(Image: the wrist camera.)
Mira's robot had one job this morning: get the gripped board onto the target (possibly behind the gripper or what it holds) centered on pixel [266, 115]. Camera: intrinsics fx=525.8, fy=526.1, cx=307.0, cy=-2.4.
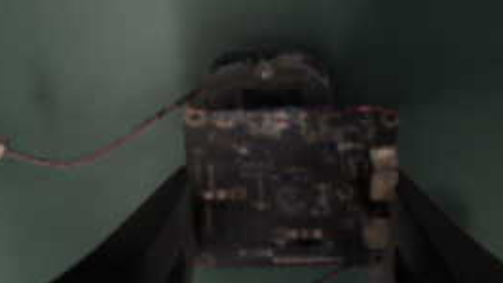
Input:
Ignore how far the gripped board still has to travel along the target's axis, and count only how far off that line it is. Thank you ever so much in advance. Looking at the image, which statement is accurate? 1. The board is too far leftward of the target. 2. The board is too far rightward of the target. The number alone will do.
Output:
2
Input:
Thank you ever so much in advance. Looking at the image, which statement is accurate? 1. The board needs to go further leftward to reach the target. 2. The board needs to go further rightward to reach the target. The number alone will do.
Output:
1
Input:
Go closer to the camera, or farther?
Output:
Closer.
